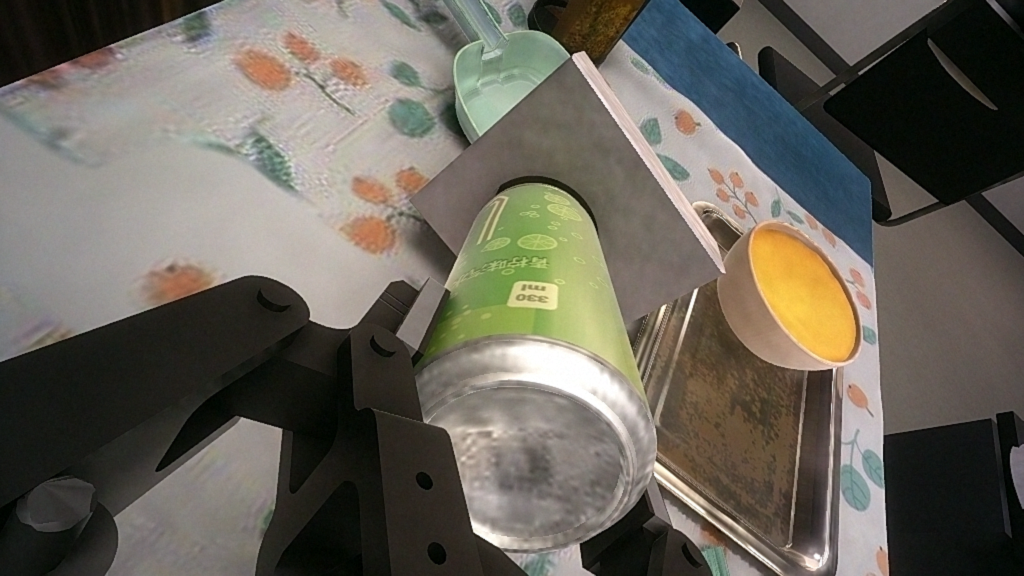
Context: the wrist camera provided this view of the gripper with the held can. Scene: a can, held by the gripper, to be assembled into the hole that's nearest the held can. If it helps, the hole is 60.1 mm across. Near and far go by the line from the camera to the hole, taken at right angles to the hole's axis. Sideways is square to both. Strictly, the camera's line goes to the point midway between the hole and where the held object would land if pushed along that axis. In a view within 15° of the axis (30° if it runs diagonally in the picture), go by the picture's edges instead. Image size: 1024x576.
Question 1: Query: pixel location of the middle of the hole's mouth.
(535, 237)

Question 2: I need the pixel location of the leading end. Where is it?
(533, 241)

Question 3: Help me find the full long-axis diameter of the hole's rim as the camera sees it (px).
124

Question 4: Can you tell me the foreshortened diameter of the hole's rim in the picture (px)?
113

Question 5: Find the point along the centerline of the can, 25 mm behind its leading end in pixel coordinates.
(531, 260)

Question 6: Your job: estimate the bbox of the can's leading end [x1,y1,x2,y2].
[475, 183, 592, 294]

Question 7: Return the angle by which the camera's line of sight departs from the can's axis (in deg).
19

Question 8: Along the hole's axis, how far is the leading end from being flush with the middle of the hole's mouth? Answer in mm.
5.7 mm

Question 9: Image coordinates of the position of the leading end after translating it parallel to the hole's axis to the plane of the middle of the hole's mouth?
(535, 237)

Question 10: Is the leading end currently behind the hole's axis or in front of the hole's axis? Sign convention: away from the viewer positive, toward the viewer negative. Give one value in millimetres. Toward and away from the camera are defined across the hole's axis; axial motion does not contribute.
-0.2

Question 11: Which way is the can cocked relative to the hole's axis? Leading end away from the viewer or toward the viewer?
away

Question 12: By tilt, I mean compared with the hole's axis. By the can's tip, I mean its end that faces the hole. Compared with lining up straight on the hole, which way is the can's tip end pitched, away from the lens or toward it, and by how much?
Away from the lens, 9°
